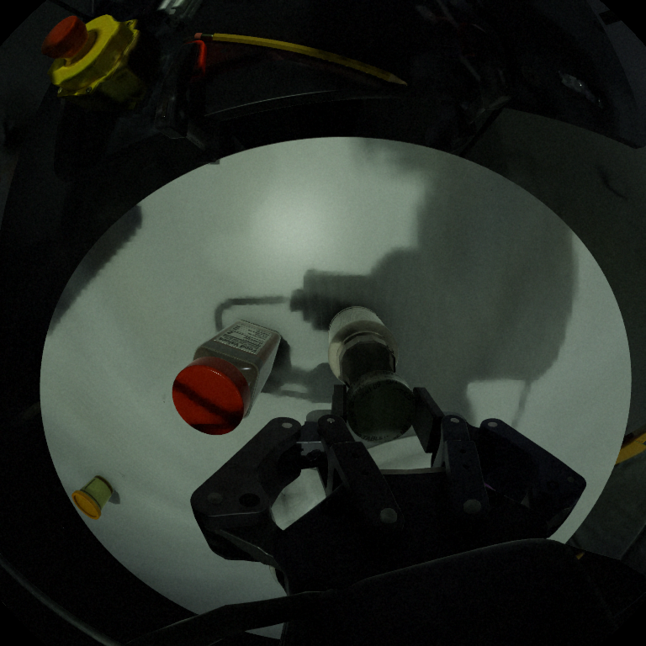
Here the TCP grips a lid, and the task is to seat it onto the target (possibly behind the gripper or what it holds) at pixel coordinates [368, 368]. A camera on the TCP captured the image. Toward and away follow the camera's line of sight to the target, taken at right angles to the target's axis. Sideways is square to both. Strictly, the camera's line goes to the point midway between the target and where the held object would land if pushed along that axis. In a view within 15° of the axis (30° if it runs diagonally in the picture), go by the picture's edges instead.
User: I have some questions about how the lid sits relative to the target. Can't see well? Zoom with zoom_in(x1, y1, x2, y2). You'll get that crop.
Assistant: zoom_in(290, 310, 470, 490)
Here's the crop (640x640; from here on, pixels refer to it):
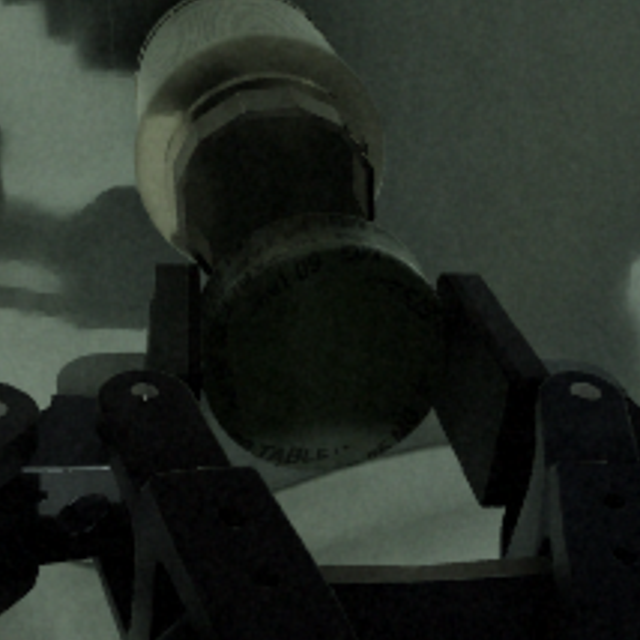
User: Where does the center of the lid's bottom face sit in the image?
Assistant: [314, 326]
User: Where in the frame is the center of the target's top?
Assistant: [276, 205]
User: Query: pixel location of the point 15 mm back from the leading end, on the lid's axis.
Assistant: [329, 366]
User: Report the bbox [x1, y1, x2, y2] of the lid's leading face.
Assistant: [194, 212, 430, 429]
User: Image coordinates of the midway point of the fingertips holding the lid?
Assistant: [312, 316]
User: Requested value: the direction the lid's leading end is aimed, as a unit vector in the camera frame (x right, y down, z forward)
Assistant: [0.03, -0.15, 0.99]
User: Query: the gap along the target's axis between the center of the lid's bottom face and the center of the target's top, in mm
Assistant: 7.1 mm
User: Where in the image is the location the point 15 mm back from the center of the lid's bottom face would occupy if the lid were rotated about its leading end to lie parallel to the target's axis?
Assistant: [329, 371]
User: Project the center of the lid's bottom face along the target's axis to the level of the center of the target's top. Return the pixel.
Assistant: [308, 306]
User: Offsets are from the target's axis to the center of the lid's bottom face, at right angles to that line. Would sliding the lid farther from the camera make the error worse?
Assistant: Yes
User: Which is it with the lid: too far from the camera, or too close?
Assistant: Too far from the camera, 19.8 mm.
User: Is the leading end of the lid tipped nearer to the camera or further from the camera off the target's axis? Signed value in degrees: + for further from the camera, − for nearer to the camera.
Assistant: +3
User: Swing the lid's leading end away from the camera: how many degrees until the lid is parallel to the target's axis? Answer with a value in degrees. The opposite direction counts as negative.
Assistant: -3
